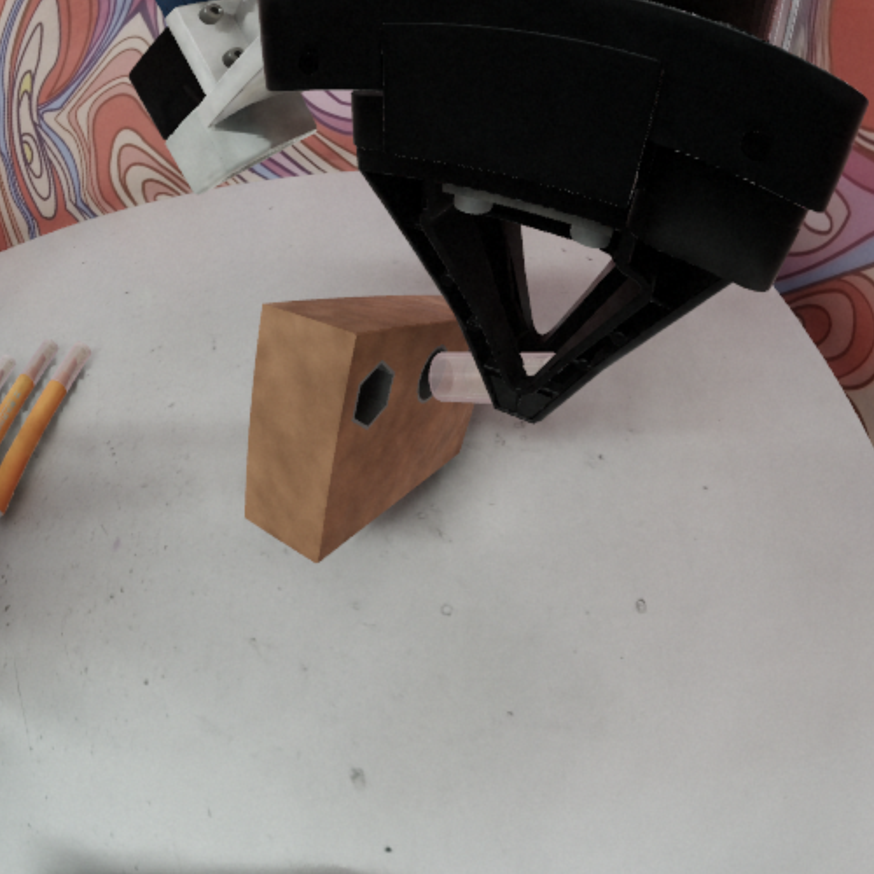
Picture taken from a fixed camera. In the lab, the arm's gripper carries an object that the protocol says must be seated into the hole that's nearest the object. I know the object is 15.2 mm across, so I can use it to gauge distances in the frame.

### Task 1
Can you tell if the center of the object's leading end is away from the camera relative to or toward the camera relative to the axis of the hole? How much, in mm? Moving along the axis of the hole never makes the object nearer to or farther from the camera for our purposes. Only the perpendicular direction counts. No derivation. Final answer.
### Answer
away, 0.2 mm
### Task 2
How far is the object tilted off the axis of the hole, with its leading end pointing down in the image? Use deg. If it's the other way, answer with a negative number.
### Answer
+18
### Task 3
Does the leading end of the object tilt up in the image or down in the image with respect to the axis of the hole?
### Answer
down
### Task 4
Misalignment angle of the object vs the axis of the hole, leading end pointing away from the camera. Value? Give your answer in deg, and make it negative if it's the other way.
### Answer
+14
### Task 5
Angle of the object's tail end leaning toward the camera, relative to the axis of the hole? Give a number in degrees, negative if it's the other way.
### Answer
+14
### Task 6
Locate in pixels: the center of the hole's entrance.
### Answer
(432, 374)
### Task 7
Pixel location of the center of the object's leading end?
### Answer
(442, 376)
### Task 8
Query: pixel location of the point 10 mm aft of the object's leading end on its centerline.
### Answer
(470, 377)
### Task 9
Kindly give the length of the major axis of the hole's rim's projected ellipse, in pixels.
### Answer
55 px
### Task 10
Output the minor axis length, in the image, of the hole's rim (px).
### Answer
20 px
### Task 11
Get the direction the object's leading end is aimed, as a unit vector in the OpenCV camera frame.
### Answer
[-0.84, -0.12, 0.54]
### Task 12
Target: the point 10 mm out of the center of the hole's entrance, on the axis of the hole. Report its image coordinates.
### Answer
(461, 385)
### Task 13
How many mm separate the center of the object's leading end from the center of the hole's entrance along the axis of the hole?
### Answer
3.1 mm
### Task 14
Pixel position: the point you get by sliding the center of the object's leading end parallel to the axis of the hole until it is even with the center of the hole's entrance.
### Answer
(433, 373)
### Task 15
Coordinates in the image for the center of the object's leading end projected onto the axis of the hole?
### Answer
(441, 377)
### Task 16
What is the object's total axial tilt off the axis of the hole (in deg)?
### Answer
22°
